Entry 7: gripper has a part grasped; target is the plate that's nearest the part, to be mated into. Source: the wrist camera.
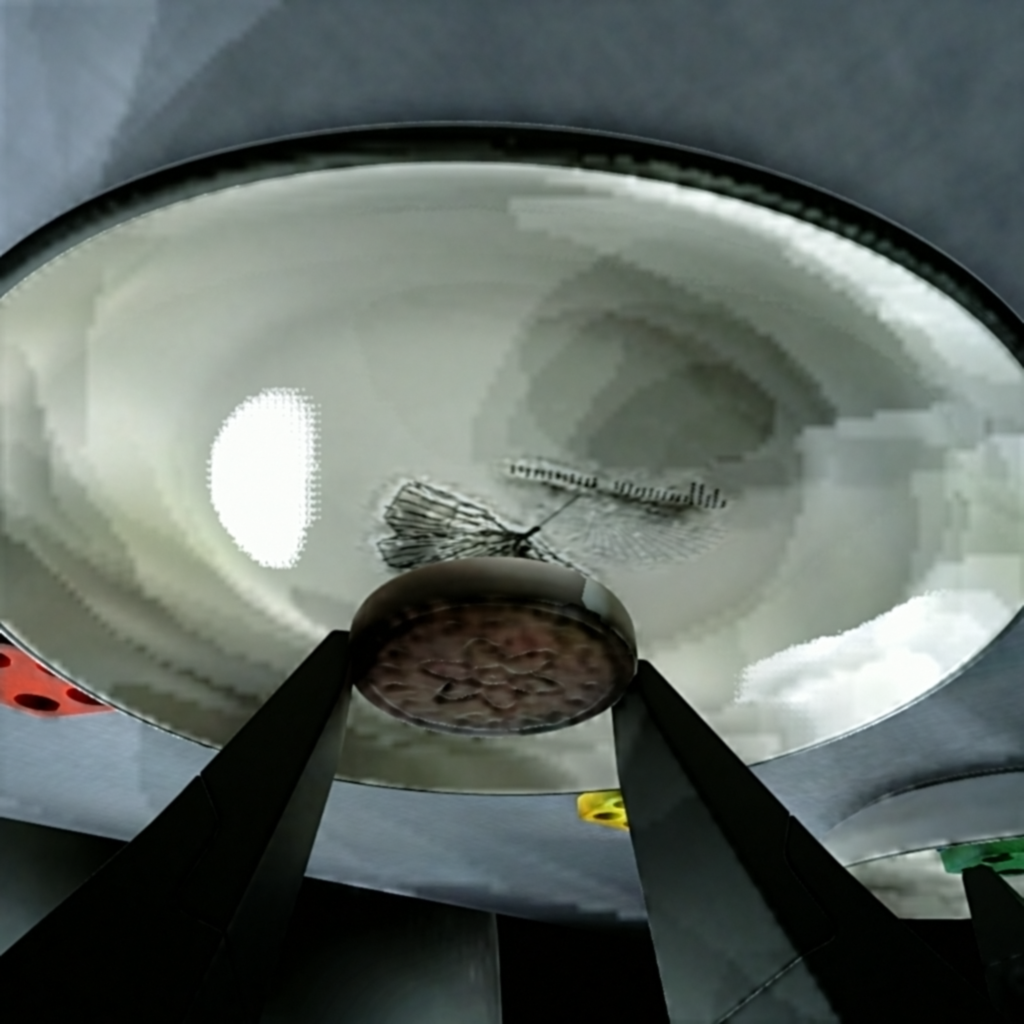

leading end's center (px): (492, 637)
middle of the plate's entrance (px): (496, 648)
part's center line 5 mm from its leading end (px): (492, 663)
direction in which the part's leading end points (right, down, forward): [0.00, -0.73, 0.68]
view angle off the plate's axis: 63 degrees
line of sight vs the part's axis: 58 degrees
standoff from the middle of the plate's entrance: 3 mm
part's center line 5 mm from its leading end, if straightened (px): (492, 664)

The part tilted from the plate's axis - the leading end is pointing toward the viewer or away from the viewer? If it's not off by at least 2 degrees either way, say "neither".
away

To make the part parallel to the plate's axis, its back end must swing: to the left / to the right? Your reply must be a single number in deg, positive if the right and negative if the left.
-1

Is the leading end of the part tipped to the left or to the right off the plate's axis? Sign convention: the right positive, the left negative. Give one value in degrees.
-1

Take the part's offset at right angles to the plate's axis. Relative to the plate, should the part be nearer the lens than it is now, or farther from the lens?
Farther
